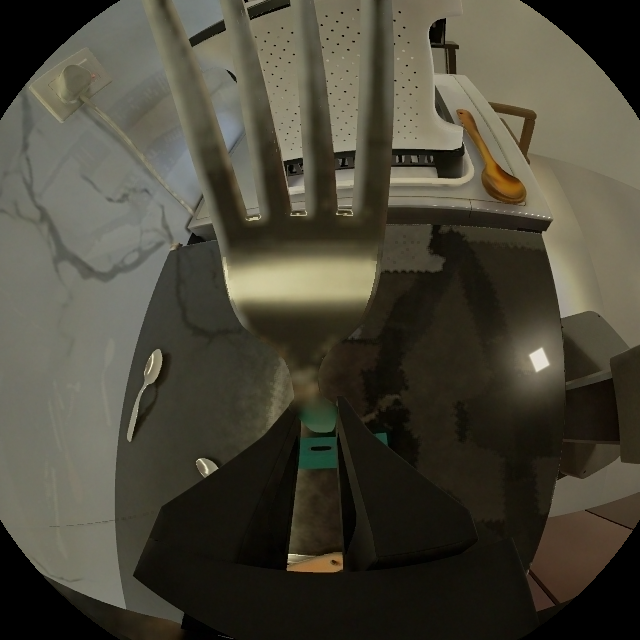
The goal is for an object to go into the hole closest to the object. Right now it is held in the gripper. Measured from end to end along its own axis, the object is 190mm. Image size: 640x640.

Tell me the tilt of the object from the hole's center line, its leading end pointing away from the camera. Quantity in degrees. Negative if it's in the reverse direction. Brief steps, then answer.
Leading end at (323, 431)
50 mm back along its center line: (318, 418)
If it were straight, that would be at (312, 390)
The difference has a component of 26.8 px towards the camera
At about 1.85 px/mm, that's 26.8 / 1.85 = 14.5 mm
Its tail end leans asin(14.5 / 50) = 17° that way, so its leading end points away from the camera
So: 17
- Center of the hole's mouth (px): (320, 448)
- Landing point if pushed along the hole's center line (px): (327, 448)
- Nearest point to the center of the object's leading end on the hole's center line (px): (315, 432)
